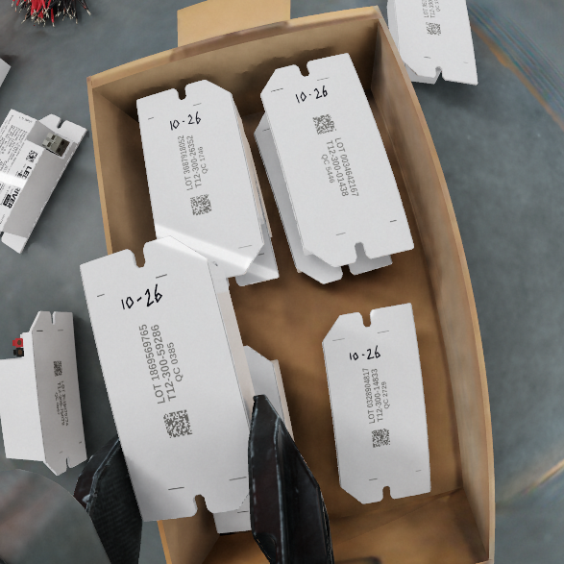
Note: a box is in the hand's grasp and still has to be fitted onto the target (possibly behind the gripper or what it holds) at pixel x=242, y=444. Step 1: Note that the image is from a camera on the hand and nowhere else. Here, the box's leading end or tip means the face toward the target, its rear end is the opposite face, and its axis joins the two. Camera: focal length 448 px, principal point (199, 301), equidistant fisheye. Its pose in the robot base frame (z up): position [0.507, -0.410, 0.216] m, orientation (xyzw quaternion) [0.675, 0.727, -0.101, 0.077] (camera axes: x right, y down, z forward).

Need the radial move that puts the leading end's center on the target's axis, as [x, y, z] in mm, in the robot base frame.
[34.1, 14.8, 0.0]

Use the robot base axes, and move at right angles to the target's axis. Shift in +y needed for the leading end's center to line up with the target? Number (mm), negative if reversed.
15

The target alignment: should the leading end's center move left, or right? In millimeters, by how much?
12 mm right

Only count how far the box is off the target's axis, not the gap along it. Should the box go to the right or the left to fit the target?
It should go to the right.

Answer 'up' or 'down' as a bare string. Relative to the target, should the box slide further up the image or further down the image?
down

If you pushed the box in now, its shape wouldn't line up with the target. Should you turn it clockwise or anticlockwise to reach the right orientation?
Turn it clockwise.

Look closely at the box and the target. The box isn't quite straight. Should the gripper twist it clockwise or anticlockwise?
clockwise
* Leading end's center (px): (191, 373)
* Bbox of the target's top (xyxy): [181, 346, 300, 533]
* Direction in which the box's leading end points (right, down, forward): [0.24, 0.05, 0.97]
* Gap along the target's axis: 39 mm
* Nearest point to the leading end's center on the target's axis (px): (224, 473)
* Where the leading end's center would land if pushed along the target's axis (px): (215, 363)
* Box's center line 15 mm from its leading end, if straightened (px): (178, 378)
